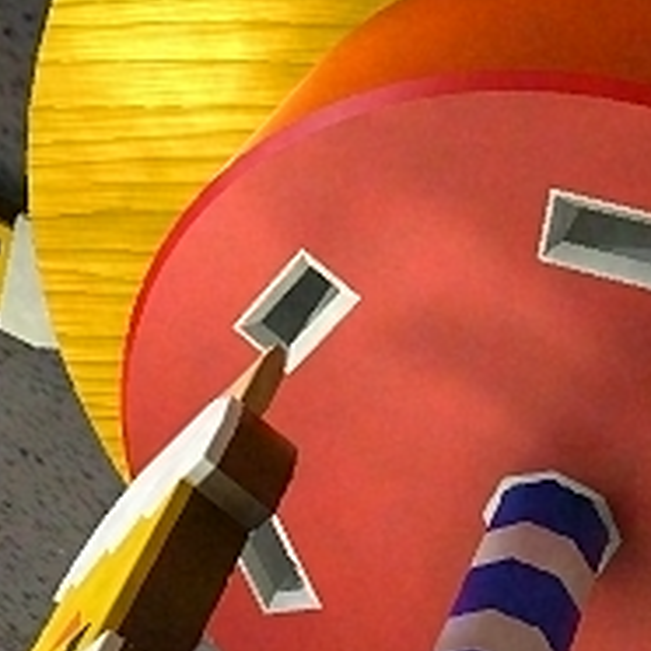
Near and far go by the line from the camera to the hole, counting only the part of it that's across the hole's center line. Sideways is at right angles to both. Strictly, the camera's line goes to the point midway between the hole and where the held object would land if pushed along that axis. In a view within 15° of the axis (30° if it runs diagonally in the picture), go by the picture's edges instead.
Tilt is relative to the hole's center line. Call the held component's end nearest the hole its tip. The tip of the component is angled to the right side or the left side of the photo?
It is angled to the left side.
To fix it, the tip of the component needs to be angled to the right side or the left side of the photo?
It needs to be angled to the right side.
